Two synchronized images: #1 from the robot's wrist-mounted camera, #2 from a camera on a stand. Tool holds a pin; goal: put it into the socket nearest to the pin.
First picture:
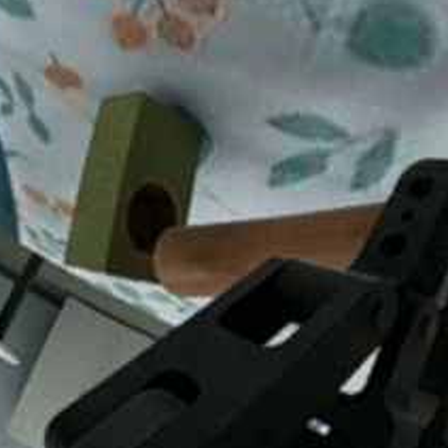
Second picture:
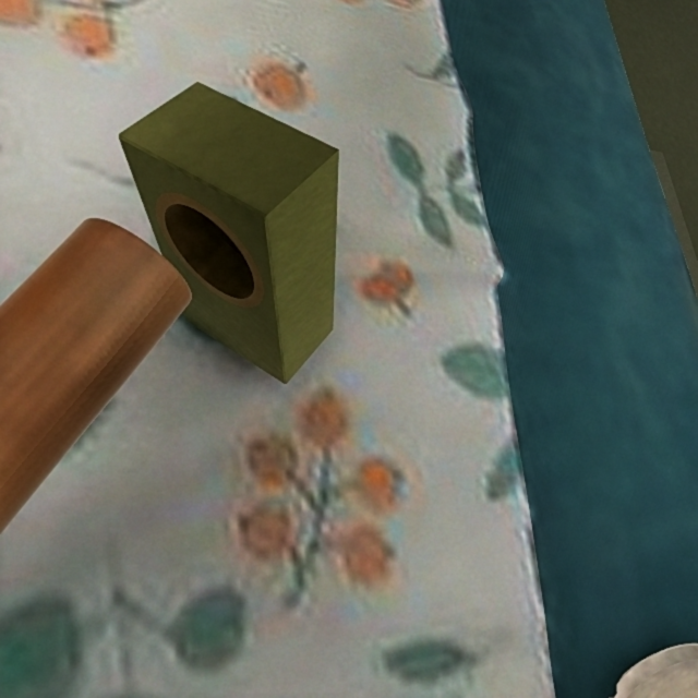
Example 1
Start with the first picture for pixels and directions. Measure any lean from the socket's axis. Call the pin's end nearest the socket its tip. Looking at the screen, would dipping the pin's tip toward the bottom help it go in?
No
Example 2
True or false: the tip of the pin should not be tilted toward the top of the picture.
False
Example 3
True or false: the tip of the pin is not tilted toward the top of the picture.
True
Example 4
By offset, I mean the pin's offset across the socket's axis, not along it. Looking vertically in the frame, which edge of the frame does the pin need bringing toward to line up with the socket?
The top edge
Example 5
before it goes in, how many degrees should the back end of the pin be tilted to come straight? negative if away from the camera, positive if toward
-5°
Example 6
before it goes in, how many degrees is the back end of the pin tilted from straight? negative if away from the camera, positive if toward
+5°
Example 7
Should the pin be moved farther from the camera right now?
Yes
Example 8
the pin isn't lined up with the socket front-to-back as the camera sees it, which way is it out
forward, toward the camera
